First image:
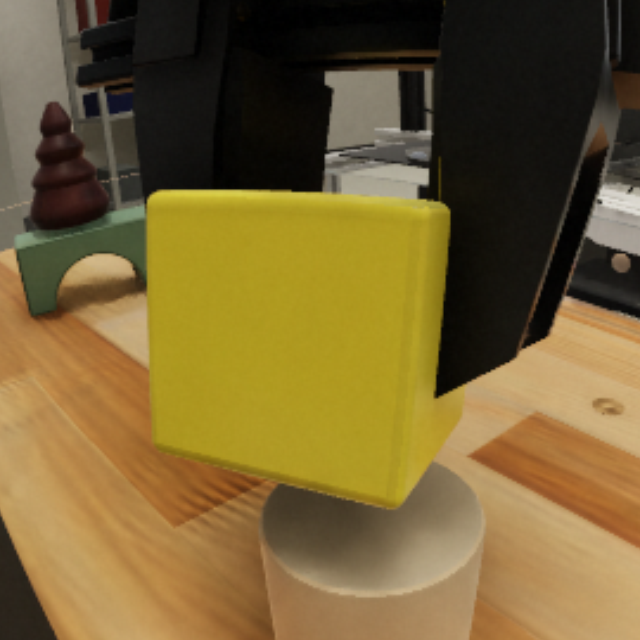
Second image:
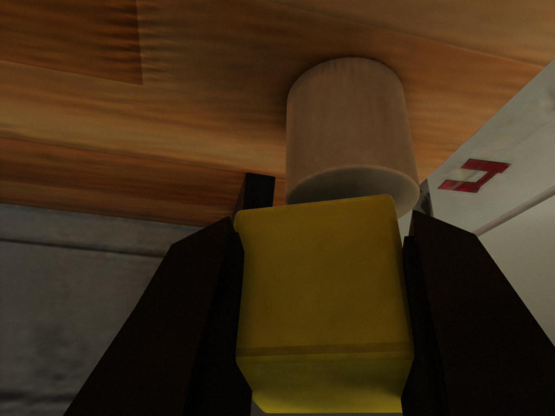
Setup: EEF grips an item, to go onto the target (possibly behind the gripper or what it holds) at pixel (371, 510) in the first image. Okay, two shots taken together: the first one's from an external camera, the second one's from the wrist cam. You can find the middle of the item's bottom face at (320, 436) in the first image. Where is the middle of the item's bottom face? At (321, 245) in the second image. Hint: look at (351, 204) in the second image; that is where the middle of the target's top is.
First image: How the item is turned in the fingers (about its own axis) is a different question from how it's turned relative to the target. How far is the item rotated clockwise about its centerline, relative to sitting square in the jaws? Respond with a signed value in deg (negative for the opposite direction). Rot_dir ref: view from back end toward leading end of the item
-5
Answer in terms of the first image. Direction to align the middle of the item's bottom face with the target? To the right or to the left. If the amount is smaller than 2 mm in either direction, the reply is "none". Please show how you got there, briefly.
Leading end at (320, 436), target at (371, 510)
Gap along the axis ≈ 9.4 mm
Pushed straight on, it lands at (324, 497)
Its miss has a component of 46.6 px to the left
Scale that way ≈ 7.85 px/mm
Offset = 46.6 / 7.85 = 5.9 mm
So: right
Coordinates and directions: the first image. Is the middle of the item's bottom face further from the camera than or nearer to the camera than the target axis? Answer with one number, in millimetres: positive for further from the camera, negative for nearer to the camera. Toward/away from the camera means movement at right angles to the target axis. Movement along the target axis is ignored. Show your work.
The first image: leading end at (320, 436), target at (371, 510)
The second image: leading end at (321, 245), target at (351, 204)
Let g be the gap along the axis, d the offset away from the first image's camera, and s the offset to the right in the first image
s ≈ -5.9 mm
In the first image it looks 9.0 mm out along the axis: 0.77 g + 0.63 d + 0.03 s = 9.0
In the second image it looks 8.2 mm out along the axis: 0.88 g - 0.43 d - 0.2 s = 8.2
Solving: g = 9.5 mm, d = 3.0 mm
So: +3.0
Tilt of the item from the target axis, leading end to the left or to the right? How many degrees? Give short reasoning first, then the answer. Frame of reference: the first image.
Leading end at (320, 436)
20 mm back along its center line: (329, 271)
If it were straight, that would be at (309, 278)
The difference has a component of 19.1 px to the right
At about 9.14 px/mm, that's 19.1 / 9.14 = 2.1 mm
Its back end leans asin(2.1 / 20) = 6° that way, so its leading end points to the left
So: 6 degrees left
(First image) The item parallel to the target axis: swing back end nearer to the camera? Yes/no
yes
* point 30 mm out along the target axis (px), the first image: (366, 279)
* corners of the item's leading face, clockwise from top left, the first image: (148, 454), (271, 385), (462, 421), (398, 517)
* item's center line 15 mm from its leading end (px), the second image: (323, 312)
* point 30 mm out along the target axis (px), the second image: (361, 348)
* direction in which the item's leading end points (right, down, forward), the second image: [0.05, -0.76, 0.65]
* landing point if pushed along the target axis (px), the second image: (320, 206)
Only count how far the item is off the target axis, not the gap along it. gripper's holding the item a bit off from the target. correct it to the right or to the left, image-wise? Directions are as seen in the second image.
to the right
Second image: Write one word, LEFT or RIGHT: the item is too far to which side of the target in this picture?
LEFT
